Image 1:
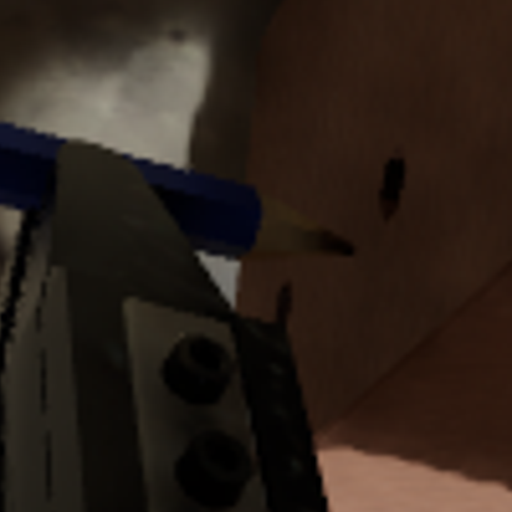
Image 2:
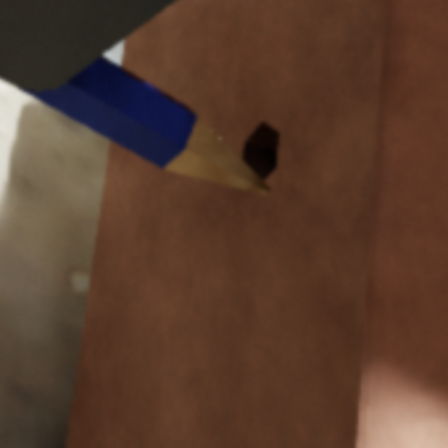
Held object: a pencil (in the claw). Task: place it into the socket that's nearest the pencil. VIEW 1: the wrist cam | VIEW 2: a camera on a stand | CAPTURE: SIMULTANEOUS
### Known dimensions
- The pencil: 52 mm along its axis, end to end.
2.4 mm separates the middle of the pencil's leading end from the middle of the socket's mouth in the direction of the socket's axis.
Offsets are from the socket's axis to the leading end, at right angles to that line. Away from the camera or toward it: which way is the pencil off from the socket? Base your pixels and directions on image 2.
toward

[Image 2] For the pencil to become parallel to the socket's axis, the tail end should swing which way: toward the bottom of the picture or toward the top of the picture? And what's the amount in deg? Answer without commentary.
15° down

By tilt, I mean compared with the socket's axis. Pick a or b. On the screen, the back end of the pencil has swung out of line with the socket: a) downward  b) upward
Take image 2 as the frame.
b
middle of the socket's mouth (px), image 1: (392, 183)
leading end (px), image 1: (352, 250)
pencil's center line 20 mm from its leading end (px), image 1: (190, 210)
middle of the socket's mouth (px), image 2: (259, 154)
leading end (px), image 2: (267, 190)
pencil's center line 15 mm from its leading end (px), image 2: (164, 131)
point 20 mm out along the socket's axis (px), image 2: (117, 120)
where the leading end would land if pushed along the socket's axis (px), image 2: (284, 193)
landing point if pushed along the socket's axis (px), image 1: (373, 254)

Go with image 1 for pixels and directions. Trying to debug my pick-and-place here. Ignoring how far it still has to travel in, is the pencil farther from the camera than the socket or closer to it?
Farther

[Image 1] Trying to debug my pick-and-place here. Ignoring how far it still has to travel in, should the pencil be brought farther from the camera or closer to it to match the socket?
Closer

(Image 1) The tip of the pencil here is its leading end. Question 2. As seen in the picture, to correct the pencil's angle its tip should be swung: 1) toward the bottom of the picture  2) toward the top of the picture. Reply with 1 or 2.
2

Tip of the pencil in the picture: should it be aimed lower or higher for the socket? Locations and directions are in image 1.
higher
